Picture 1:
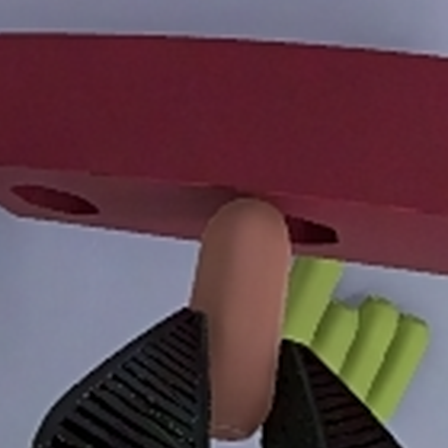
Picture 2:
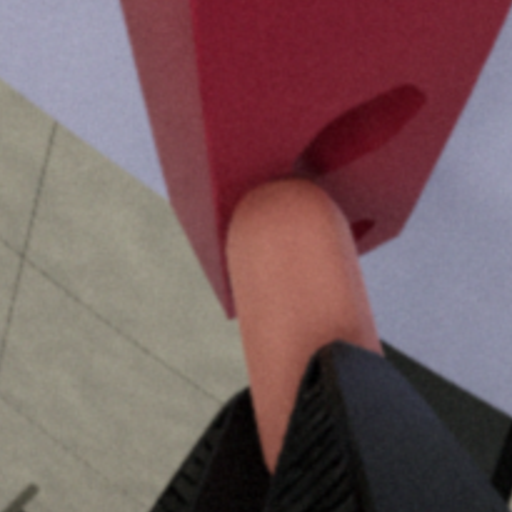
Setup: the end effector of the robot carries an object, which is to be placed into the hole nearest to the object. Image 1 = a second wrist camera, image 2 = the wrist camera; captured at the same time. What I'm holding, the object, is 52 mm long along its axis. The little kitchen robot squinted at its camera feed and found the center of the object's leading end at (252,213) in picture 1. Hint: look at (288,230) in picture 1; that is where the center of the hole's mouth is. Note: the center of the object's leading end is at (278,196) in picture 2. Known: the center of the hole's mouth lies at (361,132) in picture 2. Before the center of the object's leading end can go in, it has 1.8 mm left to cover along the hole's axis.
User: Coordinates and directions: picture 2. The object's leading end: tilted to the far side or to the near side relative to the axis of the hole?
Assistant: far side

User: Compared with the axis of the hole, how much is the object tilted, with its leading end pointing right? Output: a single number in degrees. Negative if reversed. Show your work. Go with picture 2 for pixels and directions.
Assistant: Leading end at (278,196)
20 mm back along its center line: (302,304)
If it were straight, that would be at (335,297)
The difference has a component of 30.6 px left
At about 6.24 px/mm, that's 30.6 / 6.24 = 4.9 mm
Its rear end leans asin(4.9 / 20) = 14° that way, so its leading end points right
Answer: 14

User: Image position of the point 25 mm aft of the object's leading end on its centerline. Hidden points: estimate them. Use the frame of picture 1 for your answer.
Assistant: (236,310)

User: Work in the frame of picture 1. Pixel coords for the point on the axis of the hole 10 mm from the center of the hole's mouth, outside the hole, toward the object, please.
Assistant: (281,268)

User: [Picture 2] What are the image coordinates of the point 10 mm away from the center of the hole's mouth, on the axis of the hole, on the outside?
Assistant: (391,181)

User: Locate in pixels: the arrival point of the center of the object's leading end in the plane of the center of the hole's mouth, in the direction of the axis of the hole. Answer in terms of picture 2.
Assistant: (273,187)

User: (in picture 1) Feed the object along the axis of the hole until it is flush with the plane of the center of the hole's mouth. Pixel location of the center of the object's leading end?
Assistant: (253,206)

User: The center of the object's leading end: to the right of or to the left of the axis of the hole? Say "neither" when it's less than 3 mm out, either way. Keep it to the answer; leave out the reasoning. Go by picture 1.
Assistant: left

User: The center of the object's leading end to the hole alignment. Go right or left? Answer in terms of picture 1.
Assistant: right
